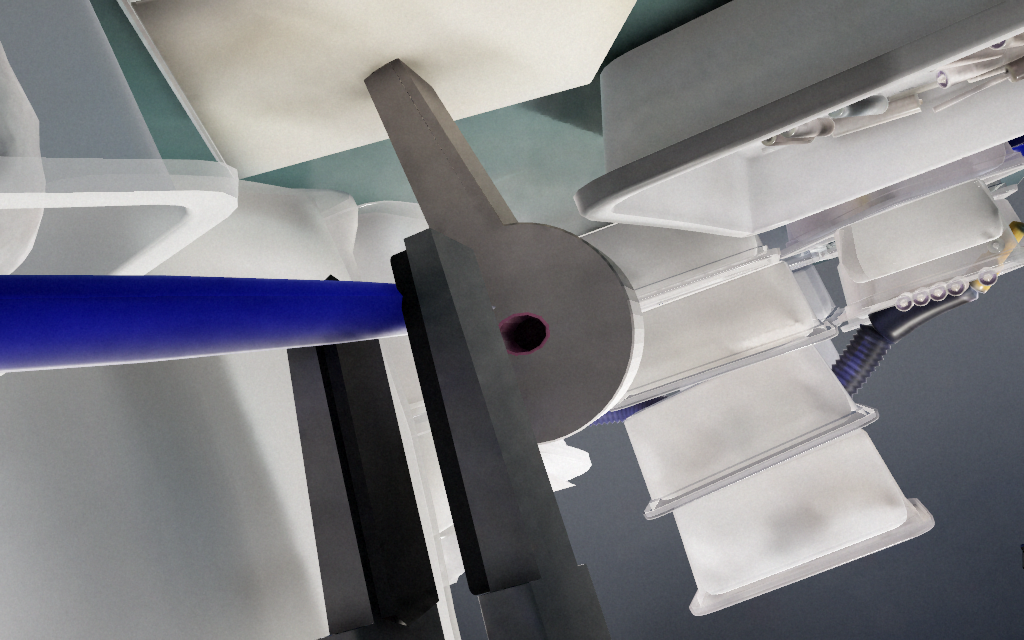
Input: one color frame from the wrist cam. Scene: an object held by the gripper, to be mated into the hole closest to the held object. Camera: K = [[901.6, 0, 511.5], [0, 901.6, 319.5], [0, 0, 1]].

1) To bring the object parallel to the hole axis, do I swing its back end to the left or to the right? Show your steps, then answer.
Leading end at (493, 307)
50 mm back along its center line: (359, 312)
If it were straight, that would be at (399, 297)
The difference has a component of 40.7 px to the left
At about 7.21 px/mm, that's 40.7 / 7.21 = 5.6 mm
Its back end leans asin(5.6 / 50) = 6° that way, so its leading end points to the right
Final answer: right
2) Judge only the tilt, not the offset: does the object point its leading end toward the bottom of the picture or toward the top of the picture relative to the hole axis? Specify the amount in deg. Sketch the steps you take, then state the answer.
Leading end at (493, 307)
50 mm back along its center line: (359, 312)
If it were straight, that would be at (399, 297)
The difference has a component of 14.2 px toward the bottom of the picture
At about 7.66 px/mm, that's 14.2 / 7.66 = 1.9 mm
Its back end leans asin(1.9 / 50) = 2° that way, so its leading end points toward the top of the picture
Final answer: 2° up
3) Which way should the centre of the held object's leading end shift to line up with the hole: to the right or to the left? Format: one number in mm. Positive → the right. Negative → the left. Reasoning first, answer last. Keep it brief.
Leading end at (493, 307), hole at (521, 333)
Gap along the axis ≈ 25.0 mm
Pushed straight in, it lands at (522, 310)
Its miss has a component of 0.8 px to the right
Scale that way ≈ 4.64 px/mm
Offset = 0.8 / 4.64 = 0.2 mm
Final answer: -0.2
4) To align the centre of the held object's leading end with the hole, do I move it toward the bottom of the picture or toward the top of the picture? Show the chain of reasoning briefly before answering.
Leading end at (493, 307), hole at (521, 333)
Gap along the axis ≈ 25.0 mm
Pushed straight in, it lands at (522, 310)
Its miss has a component of 23.3 px toward the top of the picture
Scale that way ≈ 4.74 px/mm
Offset = 23.3 / 4.74 = 4.9 mm
Final answer: down
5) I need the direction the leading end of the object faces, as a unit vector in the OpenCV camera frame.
[0.33, -0.03, 0.94]
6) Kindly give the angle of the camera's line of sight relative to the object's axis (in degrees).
21
